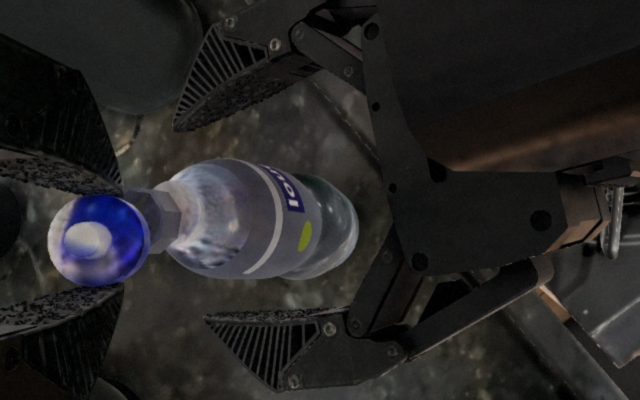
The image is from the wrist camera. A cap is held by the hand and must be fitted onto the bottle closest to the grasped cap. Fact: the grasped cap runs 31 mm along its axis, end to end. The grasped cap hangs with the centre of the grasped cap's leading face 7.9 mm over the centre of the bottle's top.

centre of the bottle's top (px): (134, 219)
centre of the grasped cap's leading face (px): (106, 240)
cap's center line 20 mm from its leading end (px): (91, 240)
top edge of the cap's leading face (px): (109, 196)
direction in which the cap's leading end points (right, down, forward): [-0.12, 0.07, 0.99]
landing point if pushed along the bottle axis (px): (119, 240)
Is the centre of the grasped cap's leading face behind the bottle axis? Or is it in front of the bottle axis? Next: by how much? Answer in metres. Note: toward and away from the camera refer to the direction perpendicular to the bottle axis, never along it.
0.006 m behind
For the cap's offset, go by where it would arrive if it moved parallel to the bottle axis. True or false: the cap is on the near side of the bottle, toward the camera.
False
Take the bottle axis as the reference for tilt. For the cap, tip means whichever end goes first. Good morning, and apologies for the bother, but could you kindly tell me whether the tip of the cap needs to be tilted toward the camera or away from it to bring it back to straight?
Toward
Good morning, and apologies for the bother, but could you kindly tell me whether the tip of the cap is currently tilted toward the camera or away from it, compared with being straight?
Away
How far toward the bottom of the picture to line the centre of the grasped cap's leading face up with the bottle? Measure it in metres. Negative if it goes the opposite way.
-0.008
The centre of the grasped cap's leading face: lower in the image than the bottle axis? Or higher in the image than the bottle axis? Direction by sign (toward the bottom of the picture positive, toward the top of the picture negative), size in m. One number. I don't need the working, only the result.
0.008
